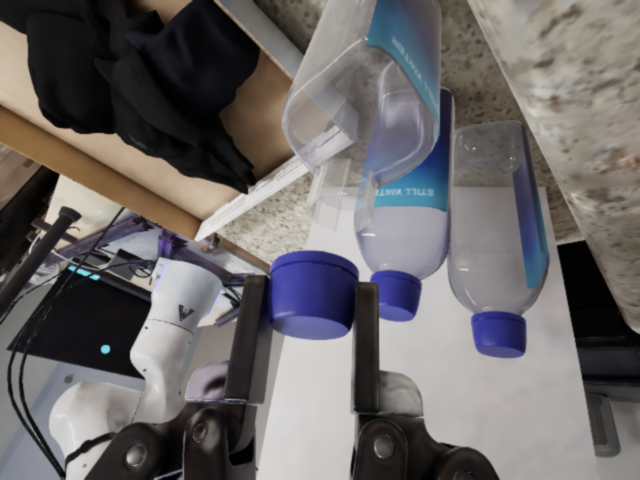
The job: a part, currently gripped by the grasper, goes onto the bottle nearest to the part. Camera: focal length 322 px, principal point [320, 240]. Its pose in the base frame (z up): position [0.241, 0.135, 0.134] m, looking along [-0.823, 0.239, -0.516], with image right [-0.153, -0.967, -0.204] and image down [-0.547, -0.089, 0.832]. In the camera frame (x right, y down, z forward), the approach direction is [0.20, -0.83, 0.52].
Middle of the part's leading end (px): [314, 270]
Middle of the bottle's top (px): [338, 214]
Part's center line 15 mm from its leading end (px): [311, 310]
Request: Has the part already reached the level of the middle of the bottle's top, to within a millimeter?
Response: No
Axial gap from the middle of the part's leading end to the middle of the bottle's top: 23.6 mm
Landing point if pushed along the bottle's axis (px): [327, 218]
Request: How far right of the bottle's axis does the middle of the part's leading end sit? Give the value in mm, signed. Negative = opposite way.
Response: -3.9
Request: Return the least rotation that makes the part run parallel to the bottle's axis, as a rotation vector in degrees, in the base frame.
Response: [-8, 1, 0]
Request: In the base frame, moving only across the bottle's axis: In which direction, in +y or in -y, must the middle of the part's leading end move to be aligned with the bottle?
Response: -y
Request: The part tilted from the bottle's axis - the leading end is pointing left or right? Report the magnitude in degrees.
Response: Left, 8°
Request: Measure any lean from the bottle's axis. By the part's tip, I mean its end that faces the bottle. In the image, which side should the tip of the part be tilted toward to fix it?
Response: Right
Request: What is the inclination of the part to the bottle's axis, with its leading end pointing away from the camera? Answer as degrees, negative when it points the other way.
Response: 1
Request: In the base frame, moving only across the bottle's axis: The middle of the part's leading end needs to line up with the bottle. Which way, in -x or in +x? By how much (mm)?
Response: +x, 3.0 mm
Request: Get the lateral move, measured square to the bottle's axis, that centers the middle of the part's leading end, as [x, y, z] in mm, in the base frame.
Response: [3.0, -4.8, 0.0]
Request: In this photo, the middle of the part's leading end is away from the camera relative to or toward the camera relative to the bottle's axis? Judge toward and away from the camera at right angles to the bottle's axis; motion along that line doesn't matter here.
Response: Away
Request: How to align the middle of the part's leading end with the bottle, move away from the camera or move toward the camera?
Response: Toward
